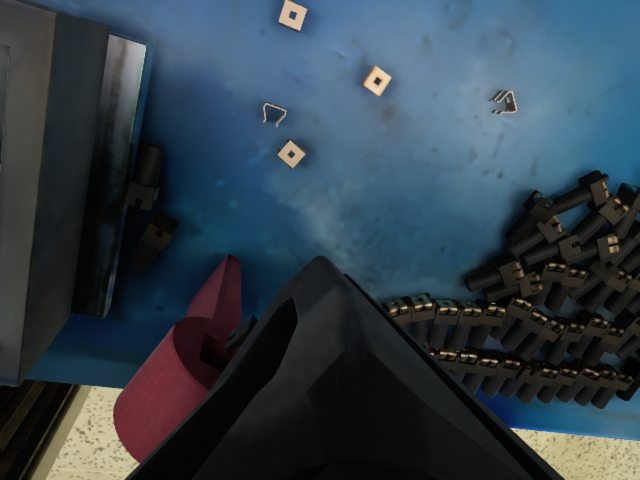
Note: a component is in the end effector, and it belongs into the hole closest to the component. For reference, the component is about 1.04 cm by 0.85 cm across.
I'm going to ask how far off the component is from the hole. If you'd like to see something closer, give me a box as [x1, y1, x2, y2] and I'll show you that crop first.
[170, 300, 320, 450]
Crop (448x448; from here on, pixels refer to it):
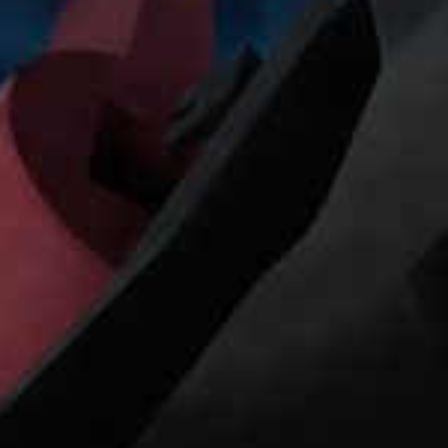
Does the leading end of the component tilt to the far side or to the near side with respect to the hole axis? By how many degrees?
1° to the far side
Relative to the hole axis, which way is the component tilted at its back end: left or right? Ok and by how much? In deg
9° right
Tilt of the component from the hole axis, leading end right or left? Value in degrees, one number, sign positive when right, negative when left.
-9
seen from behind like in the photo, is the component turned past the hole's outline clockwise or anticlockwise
clockwise
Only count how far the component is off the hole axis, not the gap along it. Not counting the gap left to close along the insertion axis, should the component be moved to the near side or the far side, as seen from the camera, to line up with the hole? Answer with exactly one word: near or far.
far
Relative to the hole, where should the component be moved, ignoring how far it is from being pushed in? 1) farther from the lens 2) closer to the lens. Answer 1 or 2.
1
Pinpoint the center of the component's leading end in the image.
[214, 166]
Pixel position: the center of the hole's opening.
[163, 174]
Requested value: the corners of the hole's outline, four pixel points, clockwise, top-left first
[102, 97], [230, 171], [227, 255], [87, 177]
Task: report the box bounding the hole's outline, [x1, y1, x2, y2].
[87, 97, 230, 255]
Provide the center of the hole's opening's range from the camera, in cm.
12.1 cm
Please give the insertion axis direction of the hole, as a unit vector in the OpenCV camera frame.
[-0.63, 0.75, 0.20]
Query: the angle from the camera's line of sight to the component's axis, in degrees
61
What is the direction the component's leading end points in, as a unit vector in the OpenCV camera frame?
[-0.74, 0.64, 0.22]
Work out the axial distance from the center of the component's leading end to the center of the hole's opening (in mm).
5
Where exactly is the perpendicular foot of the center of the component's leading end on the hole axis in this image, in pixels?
[200, 130]
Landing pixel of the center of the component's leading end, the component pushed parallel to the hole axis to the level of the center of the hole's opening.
[177, 210]
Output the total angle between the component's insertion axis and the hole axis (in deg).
9
